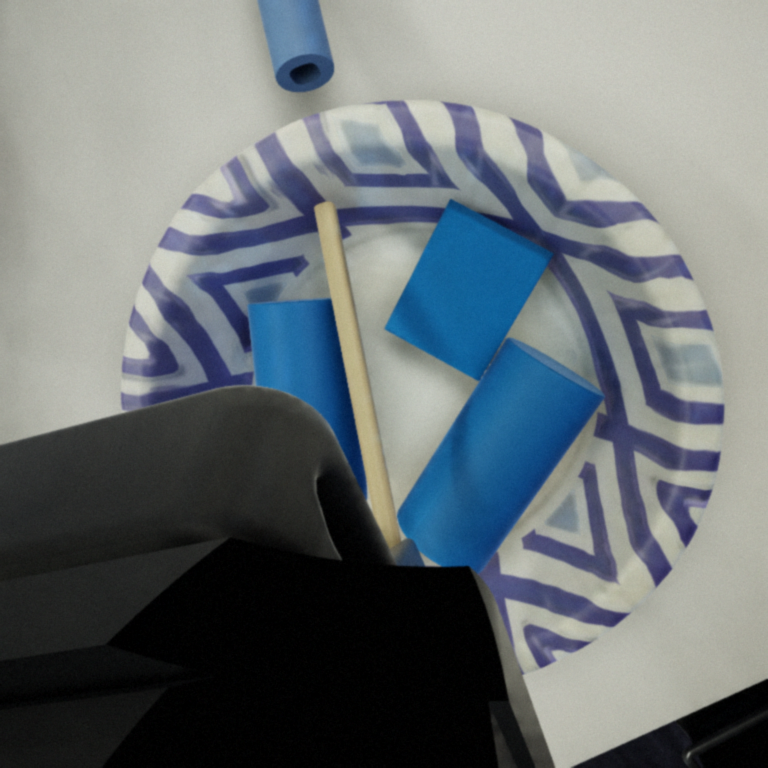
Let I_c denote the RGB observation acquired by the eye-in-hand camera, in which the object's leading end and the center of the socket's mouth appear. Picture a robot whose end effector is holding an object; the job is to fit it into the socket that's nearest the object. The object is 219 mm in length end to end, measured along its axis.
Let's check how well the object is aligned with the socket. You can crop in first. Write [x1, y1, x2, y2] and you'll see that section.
[200, 10, 500, 310]
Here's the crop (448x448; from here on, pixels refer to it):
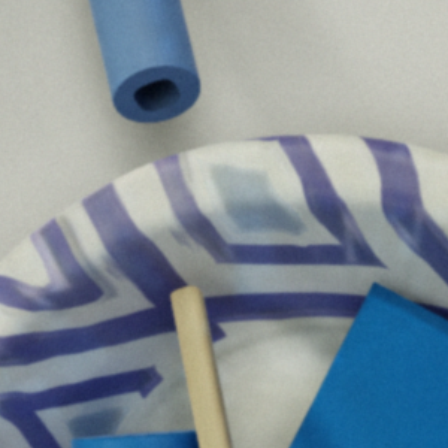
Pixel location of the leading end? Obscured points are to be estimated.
(186, 293)
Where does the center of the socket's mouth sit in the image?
(157, 95)
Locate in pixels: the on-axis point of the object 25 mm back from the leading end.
(212, 430)
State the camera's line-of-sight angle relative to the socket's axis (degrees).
57.3°
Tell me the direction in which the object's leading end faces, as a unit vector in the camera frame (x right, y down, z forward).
[-0.19, -0.97, 0.17]
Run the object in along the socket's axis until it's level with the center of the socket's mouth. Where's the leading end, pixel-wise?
(146, 123)
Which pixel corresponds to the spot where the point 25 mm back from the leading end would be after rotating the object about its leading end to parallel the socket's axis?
(219, 433)
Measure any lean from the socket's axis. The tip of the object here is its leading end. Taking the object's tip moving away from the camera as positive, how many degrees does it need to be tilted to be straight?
-6.4°
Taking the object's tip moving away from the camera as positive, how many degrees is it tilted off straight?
6.4°
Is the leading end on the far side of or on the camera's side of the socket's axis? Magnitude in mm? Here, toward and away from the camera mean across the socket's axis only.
far side, 7 mm
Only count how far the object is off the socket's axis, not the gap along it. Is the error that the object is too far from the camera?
Yes
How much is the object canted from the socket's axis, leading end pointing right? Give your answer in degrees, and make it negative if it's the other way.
2.1
